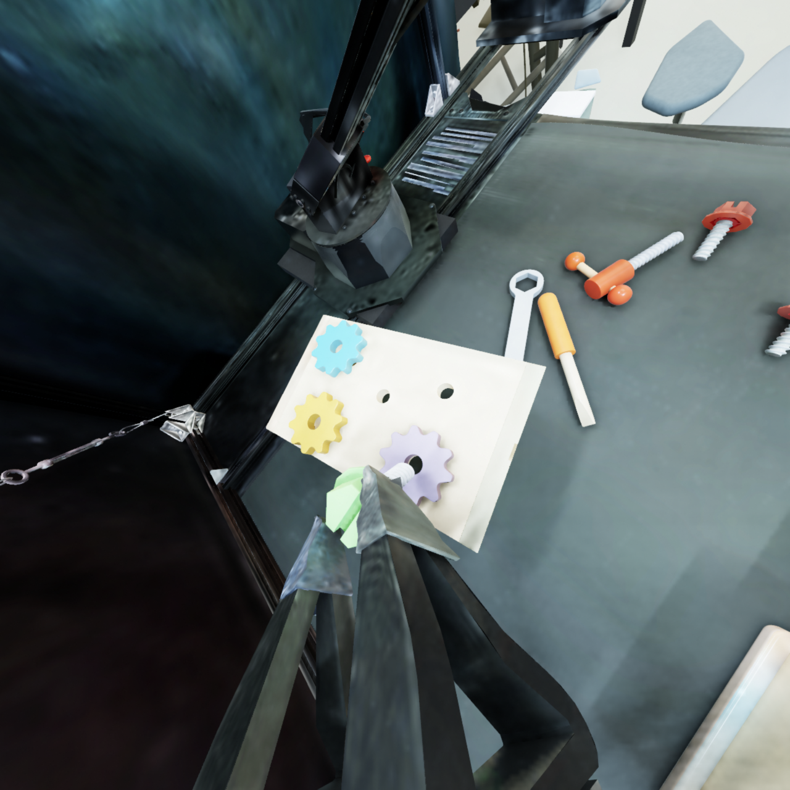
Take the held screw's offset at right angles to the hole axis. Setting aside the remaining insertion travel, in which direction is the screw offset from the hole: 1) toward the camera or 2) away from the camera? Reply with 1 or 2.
1

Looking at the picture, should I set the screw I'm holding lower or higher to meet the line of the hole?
higher

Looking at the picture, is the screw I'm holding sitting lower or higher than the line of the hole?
lower

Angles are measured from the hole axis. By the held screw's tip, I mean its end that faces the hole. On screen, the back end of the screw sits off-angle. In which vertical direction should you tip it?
Up

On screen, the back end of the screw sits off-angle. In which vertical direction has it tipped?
Down

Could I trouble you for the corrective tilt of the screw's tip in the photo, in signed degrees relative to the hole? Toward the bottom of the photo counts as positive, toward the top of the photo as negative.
+21°
